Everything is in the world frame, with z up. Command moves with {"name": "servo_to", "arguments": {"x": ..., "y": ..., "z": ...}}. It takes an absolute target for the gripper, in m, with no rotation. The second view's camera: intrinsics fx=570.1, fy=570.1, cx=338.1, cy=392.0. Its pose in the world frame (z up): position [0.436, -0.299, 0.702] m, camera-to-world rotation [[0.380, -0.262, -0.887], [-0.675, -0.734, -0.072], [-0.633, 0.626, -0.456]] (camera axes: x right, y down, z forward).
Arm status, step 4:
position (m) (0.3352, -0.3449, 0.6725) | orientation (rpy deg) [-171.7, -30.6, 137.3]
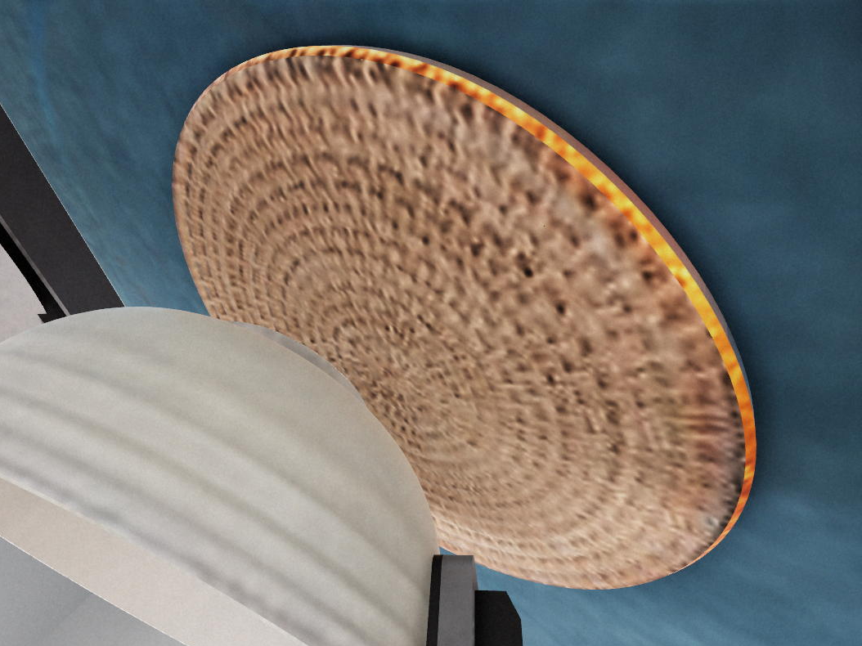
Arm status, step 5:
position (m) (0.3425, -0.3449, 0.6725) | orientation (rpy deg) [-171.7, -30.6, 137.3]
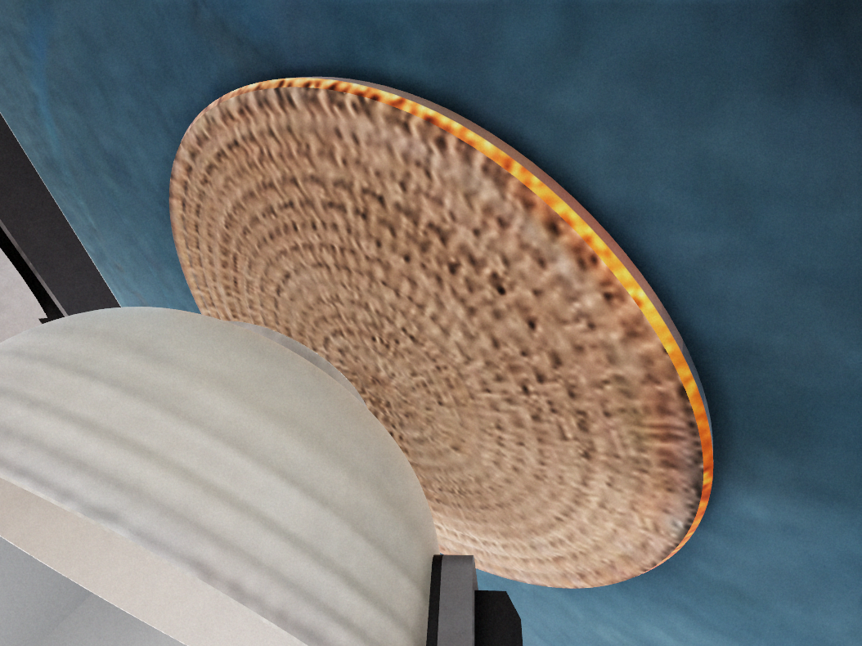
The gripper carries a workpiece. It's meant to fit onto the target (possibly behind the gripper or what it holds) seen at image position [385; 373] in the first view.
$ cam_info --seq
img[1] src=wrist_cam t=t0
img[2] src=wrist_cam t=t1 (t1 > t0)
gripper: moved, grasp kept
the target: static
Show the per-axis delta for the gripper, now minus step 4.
(0.0073, 0.0000, 0.0000)
